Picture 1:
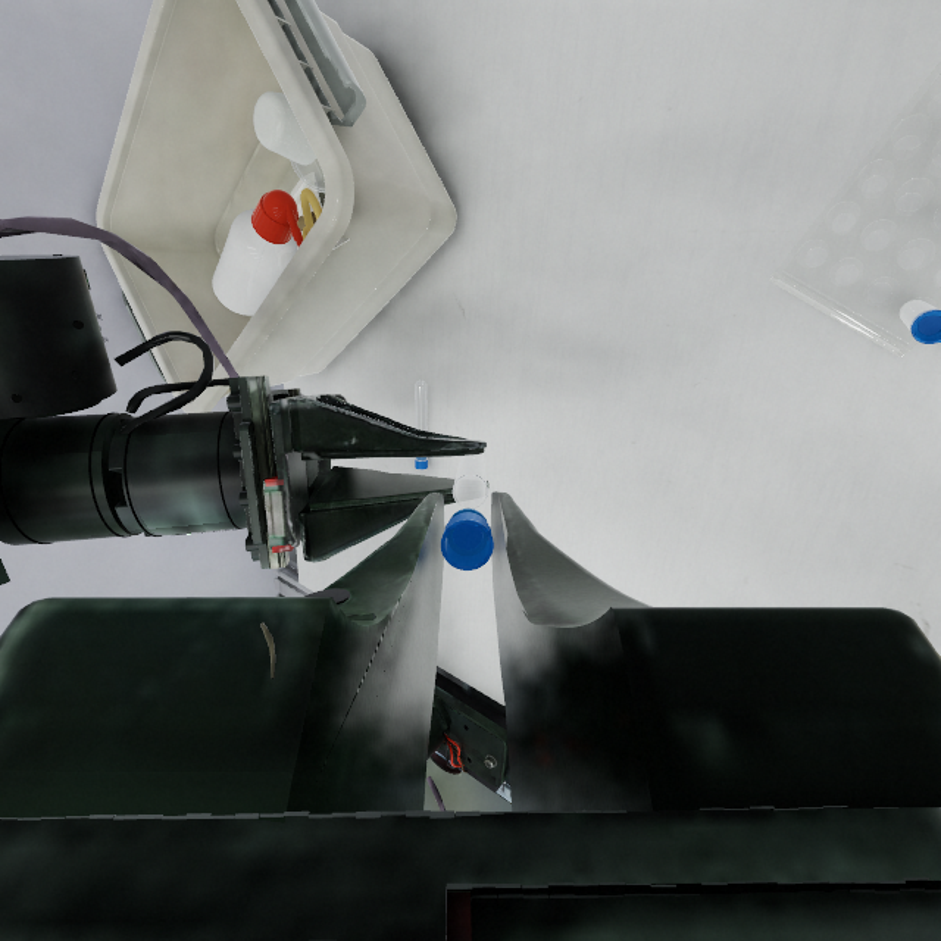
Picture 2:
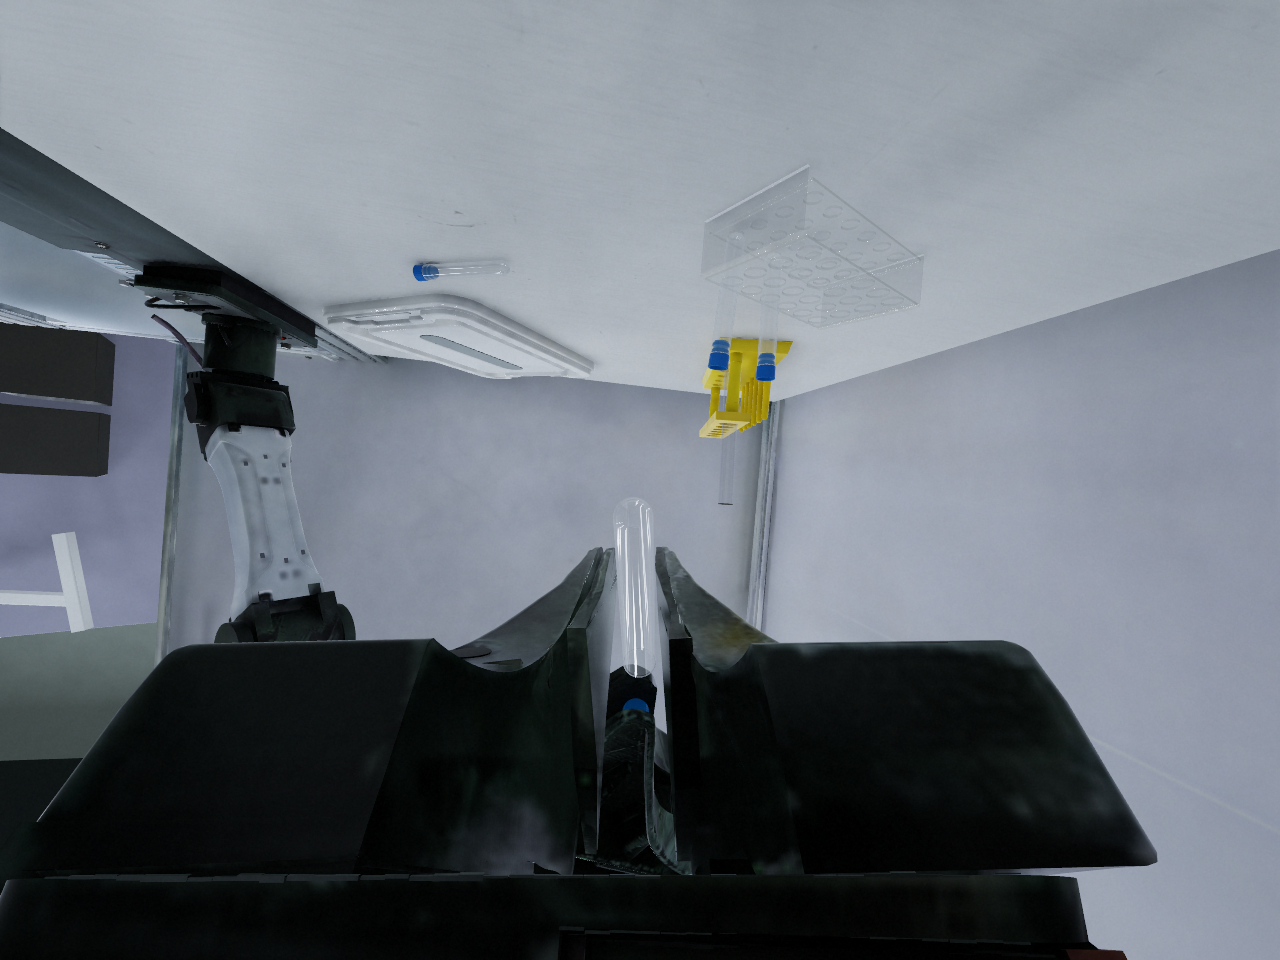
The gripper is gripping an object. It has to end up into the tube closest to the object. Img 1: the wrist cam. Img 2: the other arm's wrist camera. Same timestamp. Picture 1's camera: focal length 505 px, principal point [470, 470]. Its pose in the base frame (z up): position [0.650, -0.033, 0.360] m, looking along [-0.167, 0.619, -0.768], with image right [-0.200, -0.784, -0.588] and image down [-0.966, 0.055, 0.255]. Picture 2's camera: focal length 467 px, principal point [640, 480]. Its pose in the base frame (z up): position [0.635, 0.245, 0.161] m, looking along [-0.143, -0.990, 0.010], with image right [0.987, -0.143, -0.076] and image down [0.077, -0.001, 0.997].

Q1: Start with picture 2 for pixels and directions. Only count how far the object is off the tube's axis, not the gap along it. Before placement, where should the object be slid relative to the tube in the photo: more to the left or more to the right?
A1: It should be slid more to the right.
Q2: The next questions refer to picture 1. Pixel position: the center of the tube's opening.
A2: [470, 491]
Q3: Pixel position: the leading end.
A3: [468, 526]
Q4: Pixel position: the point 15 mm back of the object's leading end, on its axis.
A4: [467, 543]
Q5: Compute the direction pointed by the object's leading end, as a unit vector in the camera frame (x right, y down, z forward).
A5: [0.01, -0.17, 0.98]
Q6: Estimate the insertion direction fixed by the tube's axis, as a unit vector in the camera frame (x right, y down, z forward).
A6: [0.01, -0.17, 0.98]
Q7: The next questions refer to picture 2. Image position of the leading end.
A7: [635, 709]
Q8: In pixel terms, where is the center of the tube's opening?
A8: [639, 662]
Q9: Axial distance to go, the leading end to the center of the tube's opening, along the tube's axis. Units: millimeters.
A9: 33.3 mm
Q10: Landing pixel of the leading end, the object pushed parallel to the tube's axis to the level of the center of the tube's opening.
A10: [632, 663]
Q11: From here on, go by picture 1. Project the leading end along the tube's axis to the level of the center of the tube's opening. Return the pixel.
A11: [469, 498]
